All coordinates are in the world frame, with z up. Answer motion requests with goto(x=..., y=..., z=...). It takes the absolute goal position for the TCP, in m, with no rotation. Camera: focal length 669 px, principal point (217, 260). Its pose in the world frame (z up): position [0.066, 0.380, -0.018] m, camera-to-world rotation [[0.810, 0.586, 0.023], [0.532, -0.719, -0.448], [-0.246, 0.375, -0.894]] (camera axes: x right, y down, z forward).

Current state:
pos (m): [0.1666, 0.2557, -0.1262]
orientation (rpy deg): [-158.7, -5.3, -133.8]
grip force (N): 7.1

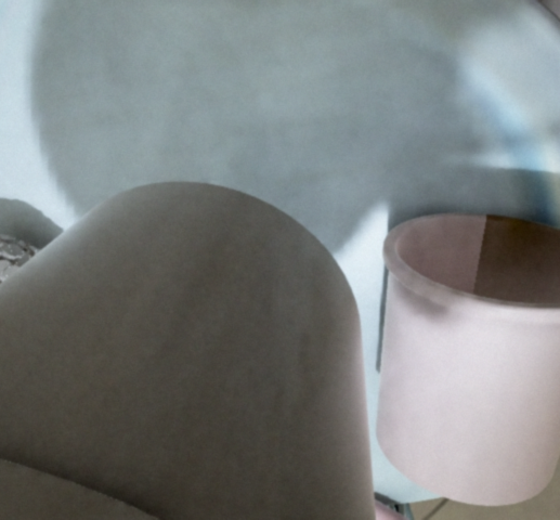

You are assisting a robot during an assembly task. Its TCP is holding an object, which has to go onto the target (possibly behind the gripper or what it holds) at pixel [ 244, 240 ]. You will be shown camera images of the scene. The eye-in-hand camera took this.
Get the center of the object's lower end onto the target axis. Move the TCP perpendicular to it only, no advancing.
goto(x=0.1650, y=0.2471, z=-0.1262)

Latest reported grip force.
7.1 N

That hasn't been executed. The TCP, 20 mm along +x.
goto(x=0.1866, y=0.2557, z=-0.1262)
